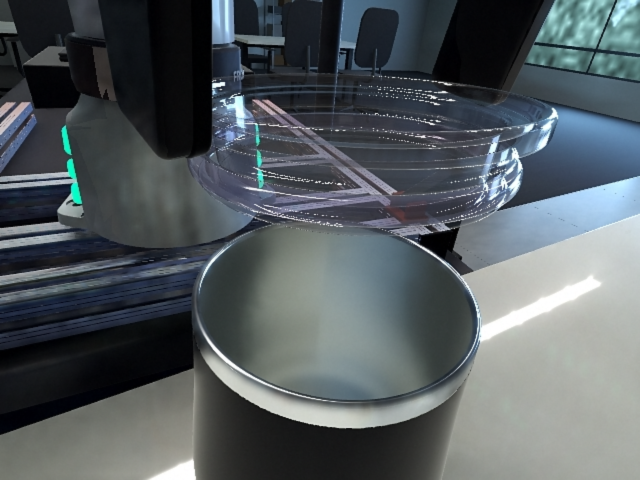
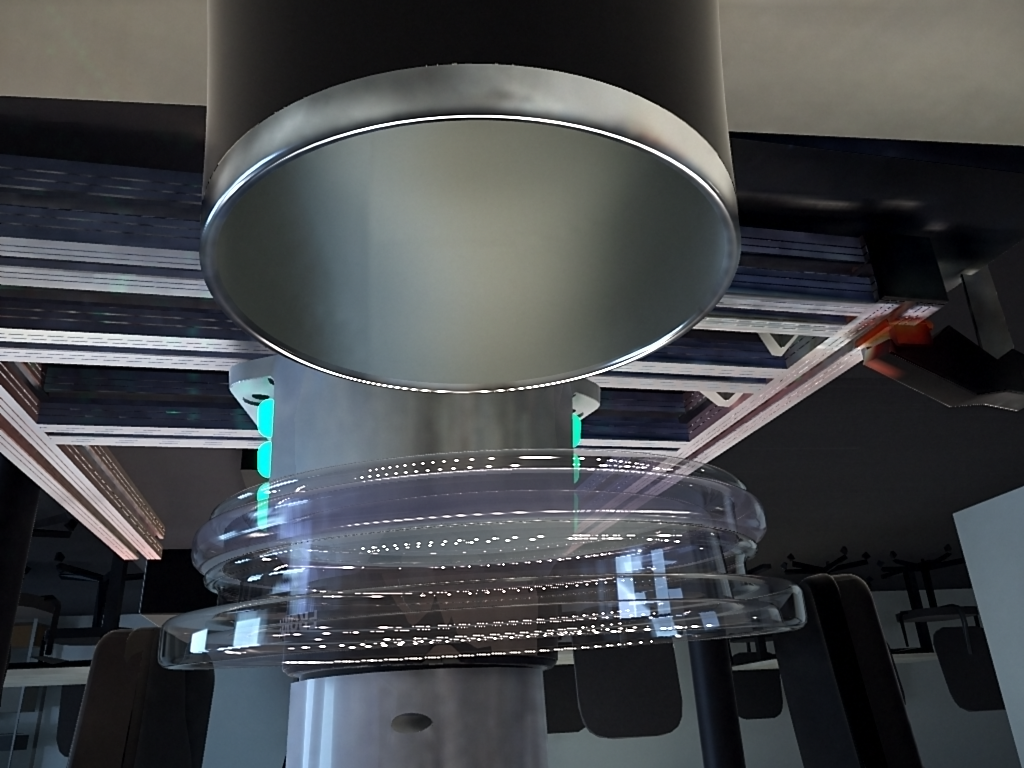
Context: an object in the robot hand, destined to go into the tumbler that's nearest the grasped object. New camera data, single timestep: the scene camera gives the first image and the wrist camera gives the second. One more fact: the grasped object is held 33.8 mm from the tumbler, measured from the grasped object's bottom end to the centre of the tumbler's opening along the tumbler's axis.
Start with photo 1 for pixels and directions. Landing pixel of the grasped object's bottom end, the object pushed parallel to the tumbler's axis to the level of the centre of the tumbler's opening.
[335, 282]
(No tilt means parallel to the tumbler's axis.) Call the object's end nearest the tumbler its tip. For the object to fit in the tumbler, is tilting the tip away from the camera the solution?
Yes
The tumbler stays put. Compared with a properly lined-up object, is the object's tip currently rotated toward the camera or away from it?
The tip is rotated 1.9° toward the camera.
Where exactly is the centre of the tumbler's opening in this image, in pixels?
[337, 283]
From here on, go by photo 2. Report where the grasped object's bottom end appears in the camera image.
[482, 515]
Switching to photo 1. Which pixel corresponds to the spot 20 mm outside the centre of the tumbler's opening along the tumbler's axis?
[345, 221]
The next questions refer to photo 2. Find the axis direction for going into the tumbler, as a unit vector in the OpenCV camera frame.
[-0.05, -0.92, 0.39]
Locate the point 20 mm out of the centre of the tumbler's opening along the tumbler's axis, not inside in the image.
[479, 417]
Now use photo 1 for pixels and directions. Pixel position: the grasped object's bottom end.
[349, 169]
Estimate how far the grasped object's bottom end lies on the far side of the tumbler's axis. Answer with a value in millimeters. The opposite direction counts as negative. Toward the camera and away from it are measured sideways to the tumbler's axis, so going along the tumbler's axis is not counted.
0.5
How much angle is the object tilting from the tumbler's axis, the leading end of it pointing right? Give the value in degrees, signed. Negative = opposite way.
2.9
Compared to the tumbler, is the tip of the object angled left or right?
Right.
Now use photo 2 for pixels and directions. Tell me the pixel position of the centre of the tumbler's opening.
[475, 294]
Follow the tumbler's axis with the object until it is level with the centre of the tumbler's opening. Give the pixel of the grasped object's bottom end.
[475, 296]
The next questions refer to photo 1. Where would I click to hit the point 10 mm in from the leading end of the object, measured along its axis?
[353, 126]
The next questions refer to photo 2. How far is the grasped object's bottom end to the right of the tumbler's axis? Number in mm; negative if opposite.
0.0
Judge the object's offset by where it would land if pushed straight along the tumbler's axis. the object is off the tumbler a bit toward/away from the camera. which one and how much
away, 0.6 mm
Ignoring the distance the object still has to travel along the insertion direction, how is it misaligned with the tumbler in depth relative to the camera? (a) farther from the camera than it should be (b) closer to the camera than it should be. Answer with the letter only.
a
